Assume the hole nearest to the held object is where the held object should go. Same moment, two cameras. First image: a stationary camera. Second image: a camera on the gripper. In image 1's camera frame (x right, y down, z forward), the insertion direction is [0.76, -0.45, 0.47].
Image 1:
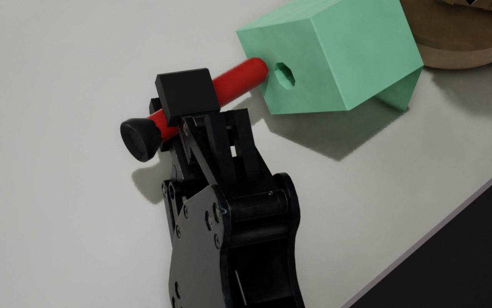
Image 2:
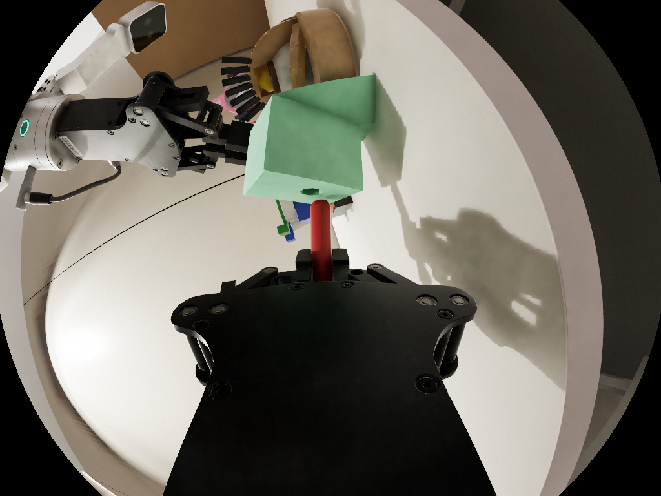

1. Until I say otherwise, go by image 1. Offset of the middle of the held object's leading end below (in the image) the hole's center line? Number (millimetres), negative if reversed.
-7
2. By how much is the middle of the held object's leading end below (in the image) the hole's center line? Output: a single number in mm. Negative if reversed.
-7
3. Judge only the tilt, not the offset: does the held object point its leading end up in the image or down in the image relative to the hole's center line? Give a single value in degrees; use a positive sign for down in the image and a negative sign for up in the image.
-1
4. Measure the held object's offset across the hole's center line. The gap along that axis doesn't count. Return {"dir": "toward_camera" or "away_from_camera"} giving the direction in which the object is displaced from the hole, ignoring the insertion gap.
{"dir": "away_from_camera"}
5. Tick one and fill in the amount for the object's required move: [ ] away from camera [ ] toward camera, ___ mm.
Toward camera, 7 mm
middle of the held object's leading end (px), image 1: [262, 66]
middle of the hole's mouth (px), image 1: [284, 76]
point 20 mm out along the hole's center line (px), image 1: [243, 99]
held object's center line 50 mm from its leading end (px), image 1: [156, 129]
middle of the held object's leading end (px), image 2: [320, 201]
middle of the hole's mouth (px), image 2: [311, 191]
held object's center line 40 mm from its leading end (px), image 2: [322, 278]
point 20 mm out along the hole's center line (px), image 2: [311, 232]
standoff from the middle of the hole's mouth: 2 mm
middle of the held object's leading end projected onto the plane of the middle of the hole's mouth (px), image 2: [320, 197]
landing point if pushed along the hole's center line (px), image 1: [266, 64]
